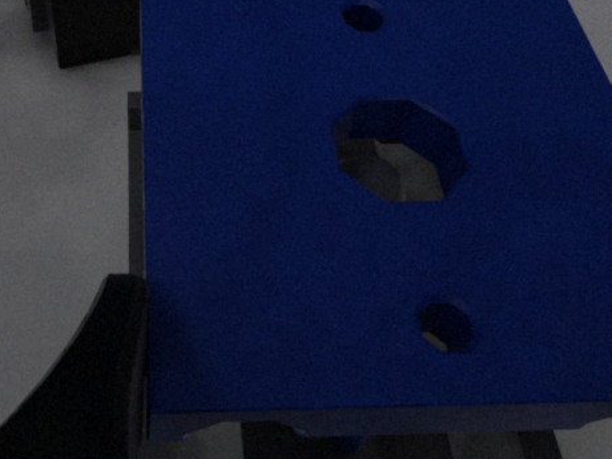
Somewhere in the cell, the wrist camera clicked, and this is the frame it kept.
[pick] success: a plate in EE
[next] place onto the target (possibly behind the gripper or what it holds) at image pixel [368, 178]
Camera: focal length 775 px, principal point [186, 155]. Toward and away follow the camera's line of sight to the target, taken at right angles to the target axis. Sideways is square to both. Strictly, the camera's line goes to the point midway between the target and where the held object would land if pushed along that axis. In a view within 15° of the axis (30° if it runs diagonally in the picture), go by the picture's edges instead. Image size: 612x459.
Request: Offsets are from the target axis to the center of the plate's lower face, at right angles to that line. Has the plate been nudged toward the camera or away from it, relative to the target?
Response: Toward it
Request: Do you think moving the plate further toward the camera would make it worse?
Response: Yes
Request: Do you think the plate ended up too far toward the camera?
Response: Yes
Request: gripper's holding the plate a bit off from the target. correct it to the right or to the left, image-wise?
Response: to the left
